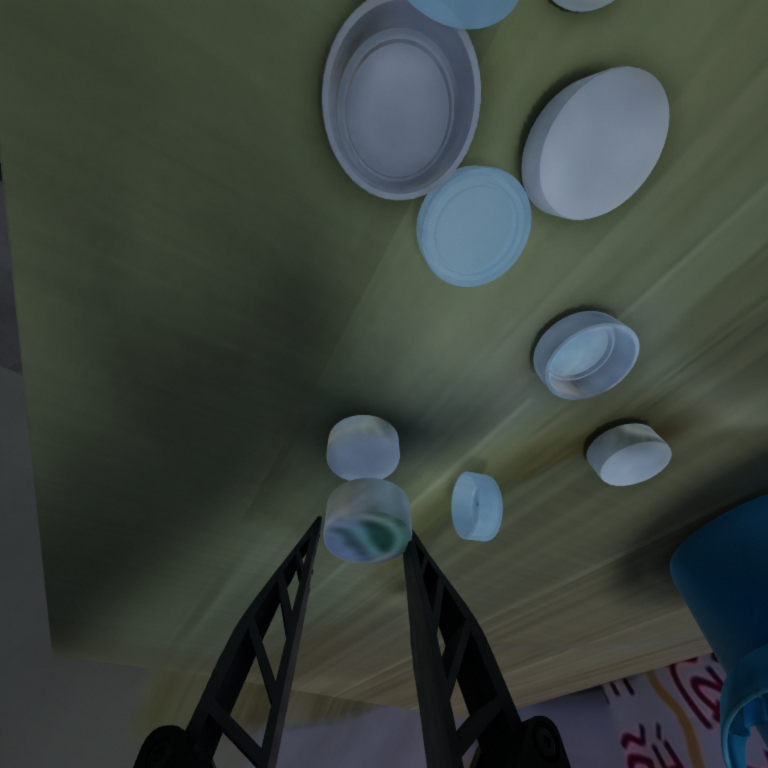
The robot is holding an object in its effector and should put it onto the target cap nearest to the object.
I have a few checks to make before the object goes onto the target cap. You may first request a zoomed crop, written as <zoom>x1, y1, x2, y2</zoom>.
<zoom>270, 400, 460, 590</zoom>
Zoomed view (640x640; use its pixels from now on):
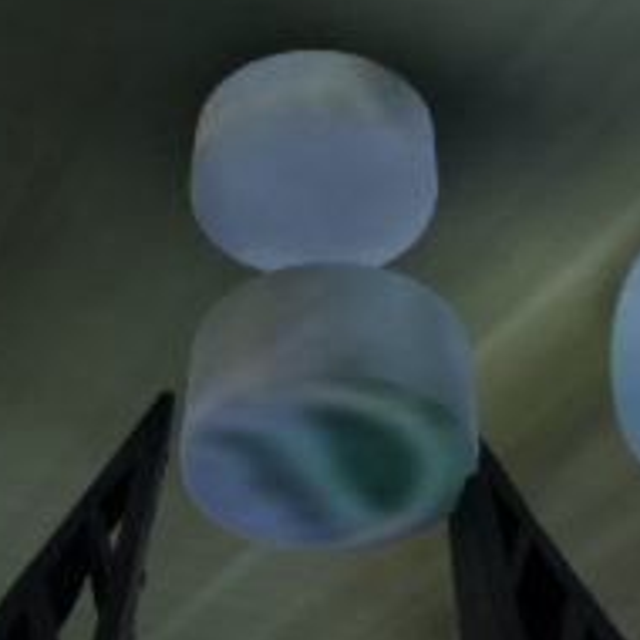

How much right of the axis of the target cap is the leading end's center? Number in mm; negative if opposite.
2.9

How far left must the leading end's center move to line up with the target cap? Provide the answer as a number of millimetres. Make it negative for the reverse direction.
2.9

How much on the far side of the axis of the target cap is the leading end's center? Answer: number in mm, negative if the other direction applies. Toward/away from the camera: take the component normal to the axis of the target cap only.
0.2

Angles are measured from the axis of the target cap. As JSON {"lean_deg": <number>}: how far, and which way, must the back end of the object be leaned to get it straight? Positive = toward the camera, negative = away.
{"lean_deg": -4}

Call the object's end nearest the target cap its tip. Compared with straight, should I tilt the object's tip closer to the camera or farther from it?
Closer to the camera.

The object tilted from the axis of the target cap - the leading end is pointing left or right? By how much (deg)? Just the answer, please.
0°

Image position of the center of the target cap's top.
[313, 203]

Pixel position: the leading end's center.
[331, 356]

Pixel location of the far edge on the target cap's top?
[311, 283]

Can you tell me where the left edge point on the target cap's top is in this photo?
[188, 201]

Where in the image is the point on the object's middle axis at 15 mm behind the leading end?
[329, 474]

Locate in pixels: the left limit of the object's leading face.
[193, 355]

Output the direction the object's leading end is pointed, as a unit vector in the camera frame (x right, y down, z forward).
[-0.03, -0.51, 0.86]

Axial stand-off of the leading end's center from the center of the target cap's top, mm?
23.4 mm

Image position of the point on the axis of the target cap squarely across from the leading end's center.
[307, 355]

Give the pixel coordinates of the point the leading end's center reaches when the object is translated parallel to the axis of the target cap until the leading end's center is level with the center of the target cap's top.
[334, 205]
